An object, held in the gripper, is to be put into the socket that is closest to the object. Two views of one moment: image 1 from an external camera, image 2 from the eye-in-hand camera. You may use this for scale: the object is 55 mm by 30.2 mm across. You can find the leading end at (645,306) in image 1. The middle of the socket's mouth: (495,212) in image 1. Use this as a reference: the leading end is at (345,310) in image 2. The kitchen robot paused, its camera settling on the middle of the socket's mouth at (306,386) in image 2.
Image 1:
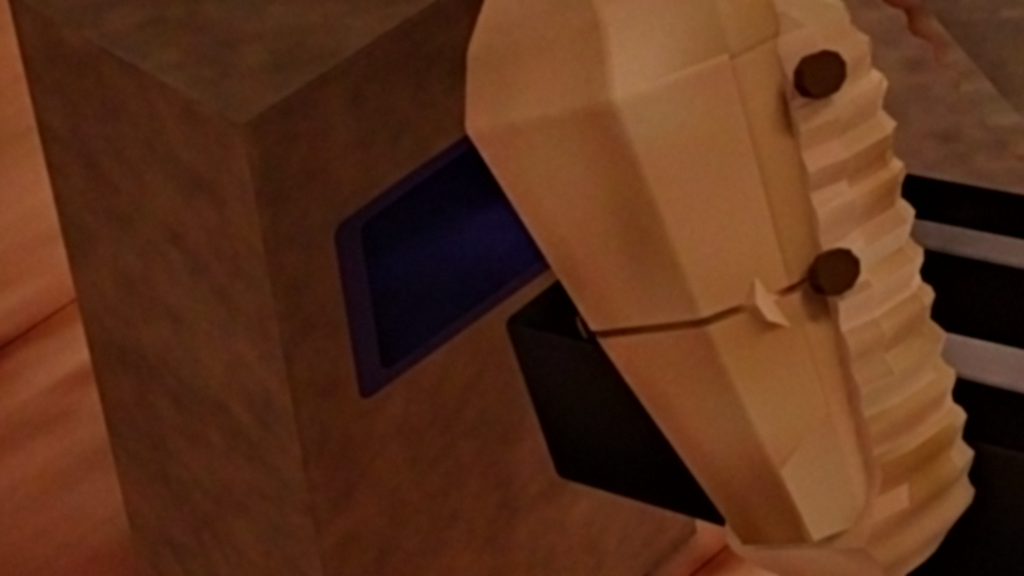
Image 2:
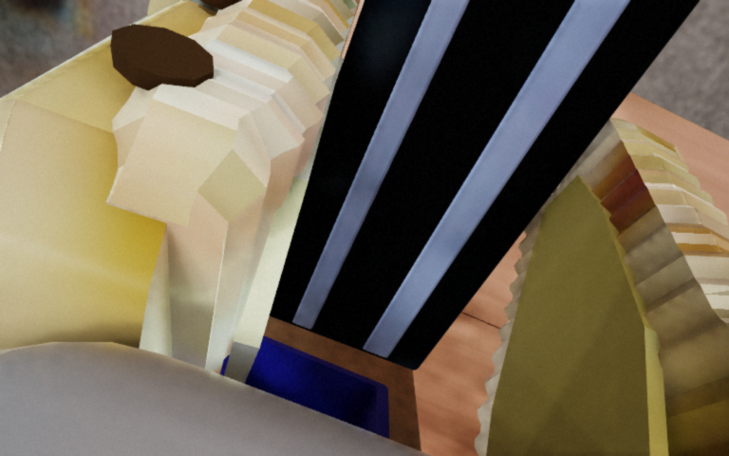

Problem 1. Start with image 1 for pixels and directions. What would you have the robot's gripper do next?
Tilt the object's tail end 11.2° down in the image and 11.3° farther from the camera, pivoting on its leading end. Move the object 2 mm up in the image and 1 mm closer to the camera. Then push it straight in.
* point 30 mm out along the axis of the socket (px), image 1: (630,287)
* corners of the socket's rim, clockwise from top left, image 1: (358,223), (607,54), (620,203), (382,373)
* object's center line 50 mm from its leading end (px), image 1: (888,364)
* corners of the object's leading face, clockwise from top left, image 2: (282,255), (419,309), (416,374), (254,313)
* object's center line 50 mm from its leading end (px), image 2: (406,195)
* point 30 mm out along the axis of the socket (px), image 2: (339,321)
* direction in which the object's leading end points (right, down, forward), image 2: [-0.36, 0.75, 0.56]
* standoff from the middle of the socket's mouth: 33 mm
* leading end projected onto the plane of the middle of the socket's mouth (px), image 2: (308,383)
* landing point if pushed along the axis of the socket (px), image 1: (494,223)
